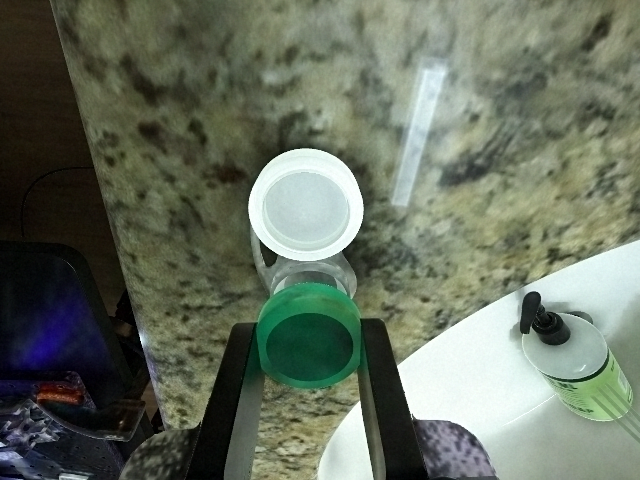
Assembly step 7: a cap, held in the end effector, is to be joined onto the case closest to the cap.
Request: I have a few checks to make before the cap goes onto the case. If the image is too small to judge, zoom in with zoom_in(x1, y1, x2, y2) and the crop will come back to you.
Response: zoom_in(230, 270, 390, 430)
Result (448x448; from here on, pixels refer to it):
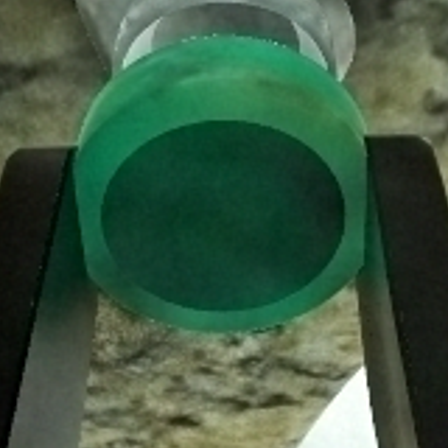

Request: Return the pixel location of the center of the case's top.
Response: [224, 86]

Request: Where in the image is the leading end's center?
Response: [224, 159]

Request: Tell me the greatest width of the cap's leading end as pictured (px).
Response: 290

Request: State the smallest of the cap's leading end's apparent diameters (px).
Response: 235

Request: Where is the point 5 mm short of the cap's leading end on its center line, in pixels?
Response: [223, 192]

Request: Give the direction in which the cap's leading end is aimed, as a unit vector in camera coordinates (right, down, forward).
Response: [-0.03, -0.38, 0.92]

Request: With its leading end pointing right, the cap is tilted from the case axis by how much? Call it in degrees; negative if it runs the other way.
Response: -1

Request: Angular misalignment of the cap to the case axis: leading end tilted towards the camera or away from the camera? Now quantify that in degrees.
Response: 8° away

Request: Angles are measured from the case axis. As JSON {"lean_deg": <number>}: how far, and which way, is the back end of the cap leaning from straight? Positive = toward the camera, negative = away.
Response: {"lean_deg": 8}

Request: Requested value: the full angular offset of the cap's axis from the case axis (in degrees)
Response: 8
